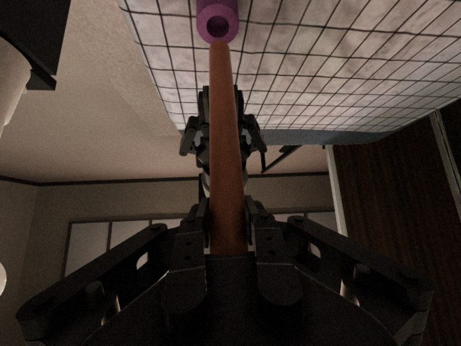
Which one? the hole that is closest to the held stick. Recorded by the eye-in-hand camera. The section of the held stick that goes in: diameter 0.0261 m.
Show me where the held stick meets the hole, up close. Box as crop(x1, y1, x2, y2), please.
crop(120, 0, 290, 170)
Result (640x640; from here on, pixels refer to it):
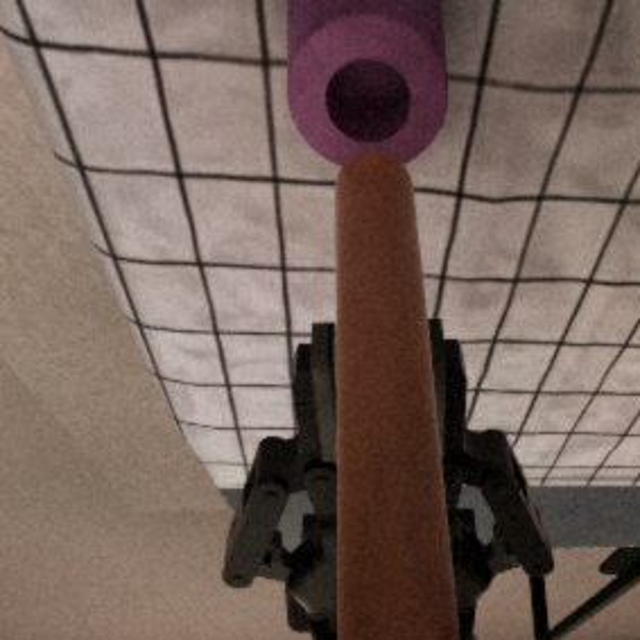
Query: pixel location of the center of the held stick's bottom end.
(374, 190)
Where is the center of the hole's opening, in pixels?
(368, 102)
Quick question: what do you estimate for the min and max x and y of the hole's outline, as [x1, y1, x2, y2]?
[325, 58, 410, 142]
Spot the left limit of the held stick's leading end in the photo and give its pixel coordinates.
(335, 191)
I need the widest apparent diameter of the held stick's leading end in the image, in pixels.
82
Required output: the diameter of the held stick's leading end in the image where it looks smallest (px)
77
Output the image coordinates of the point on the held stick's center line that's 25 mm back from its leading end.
(376, 236)
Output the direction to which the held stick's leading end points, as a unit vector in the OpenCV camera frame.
[-0.05, -0.88, 0.48]
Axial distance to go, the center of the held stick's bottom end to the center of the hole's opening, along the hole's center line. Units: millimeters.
26 mm
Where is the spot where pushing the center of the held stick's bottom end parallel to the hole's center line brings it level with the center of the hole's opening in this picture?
(371, 127)
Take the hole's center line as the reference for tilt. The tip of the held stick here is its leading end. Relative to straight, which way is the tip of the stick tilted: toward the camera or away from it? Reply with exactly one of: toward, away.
away
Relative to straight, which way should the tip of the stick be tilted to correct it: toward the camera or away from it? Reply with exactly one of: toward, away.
toward
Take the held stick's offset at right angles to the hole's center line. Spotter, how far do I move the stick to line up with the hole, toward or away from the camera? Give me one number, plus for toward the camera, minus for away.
+9 mm
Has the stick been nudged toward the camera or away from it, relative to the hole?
Away from it
